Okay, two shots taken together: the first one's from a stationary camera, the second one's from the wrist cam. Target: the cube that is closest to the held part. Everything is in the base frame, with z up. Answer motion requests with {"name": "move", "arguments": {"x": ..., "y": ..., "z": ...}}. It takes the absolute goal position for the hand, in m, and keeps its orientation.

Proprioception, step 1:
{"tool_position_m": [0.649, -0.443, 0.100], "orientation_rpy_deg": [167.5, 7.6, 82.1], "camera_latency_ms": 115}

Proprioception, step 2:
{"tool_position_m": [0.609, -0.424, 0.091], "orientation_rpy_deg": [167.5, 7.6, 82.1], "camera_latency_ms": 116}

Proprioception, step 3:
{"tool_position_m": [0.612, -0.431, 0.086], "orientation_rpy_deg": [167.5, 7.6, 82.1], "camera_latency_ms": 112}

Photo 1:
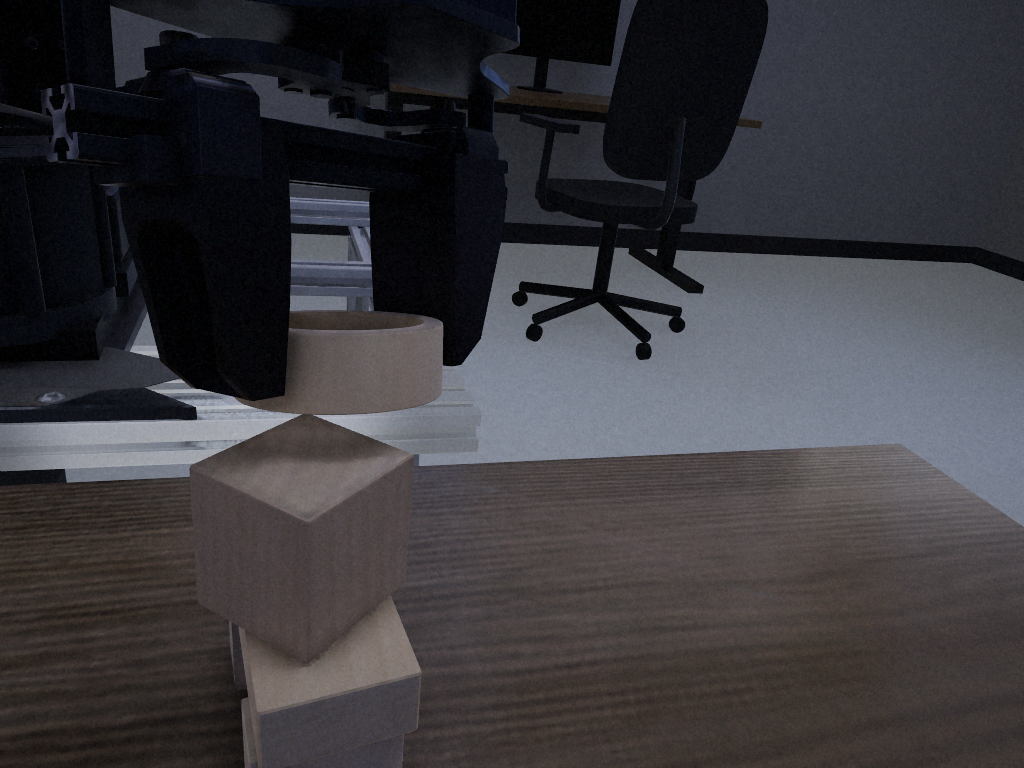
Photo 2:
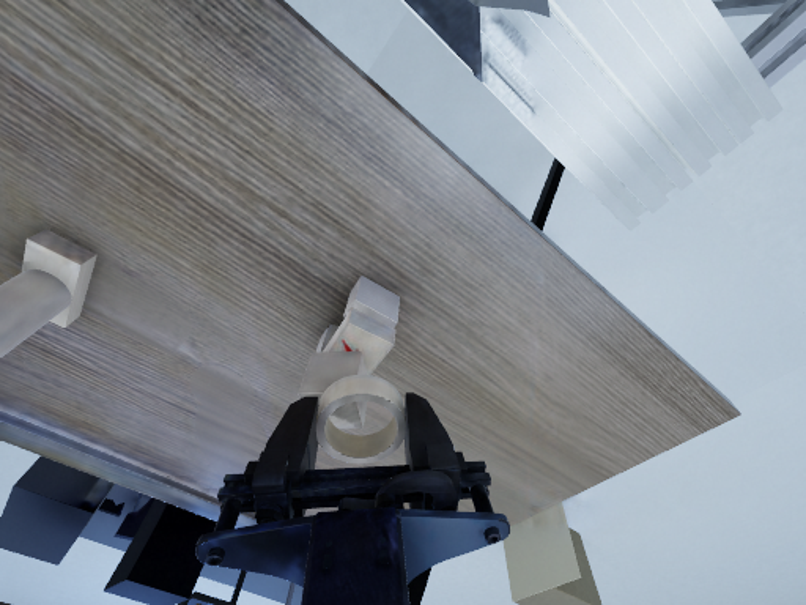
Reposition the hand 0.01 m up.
{"name": "move", "arguments": {"x": 0.612, "y": -0.431, "z": 0.096}}
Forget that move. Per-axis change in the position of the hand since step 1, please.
[-0.037, 0.012, -0.014]
